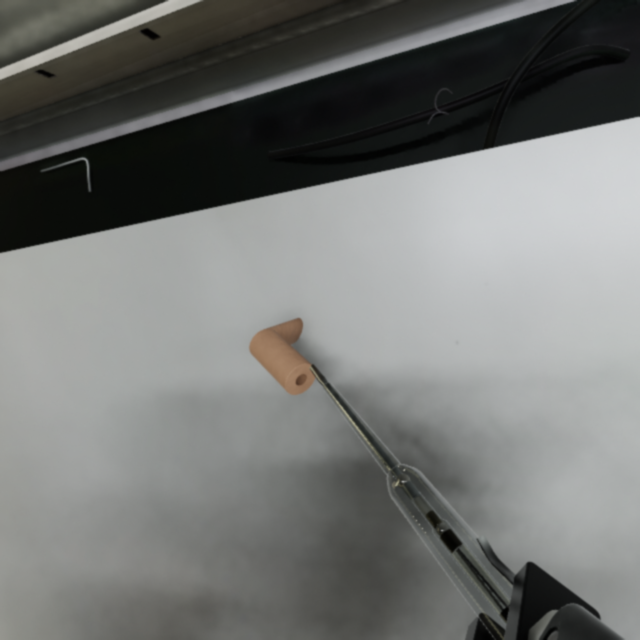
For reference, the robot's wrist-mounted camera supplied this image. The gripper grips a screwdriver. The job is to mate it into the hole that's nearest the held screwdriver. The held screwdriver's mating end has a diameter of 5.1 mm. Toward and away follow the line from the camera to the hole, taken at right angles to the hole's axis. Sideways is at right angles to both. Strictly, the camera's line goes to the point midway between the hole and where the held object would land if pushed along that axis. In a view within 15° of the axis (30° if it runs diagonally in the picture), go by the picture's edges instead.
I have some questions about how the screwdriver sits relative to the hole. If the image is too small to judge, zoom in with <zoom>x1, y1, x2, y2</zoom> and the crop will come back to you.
<zoom>270, 310, 370, 410</zoom>
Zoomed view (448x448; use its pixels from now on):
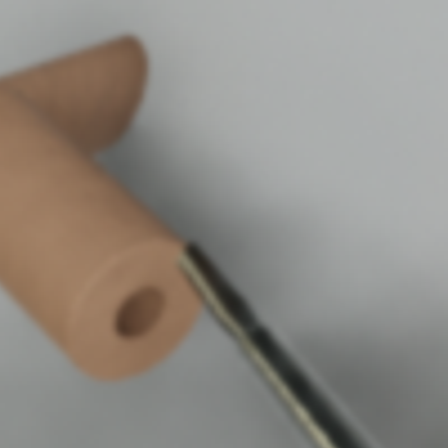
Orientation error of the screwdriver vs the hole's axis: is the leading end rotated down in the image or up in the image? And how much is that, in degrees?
up, 7 degrees
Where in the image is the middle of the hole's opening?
[140, 312]
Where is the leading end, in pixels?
[184, 251]
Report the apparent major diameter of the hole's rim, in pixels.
61 px
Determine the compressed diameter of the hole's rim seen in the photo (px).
39 px
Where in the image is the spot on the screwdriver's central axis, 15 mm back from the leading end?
[263, 350]
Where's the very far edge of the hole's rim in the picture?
[154, 325]
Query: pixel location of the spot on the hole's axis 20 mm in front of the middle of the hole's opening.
[255, 425]
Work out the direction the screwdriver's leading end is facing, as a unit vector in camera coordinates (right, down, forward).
[-0.52, -0.56, 0.65]
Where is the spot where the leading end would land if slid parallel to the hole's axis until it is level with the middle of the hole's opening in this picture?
[170, 239]
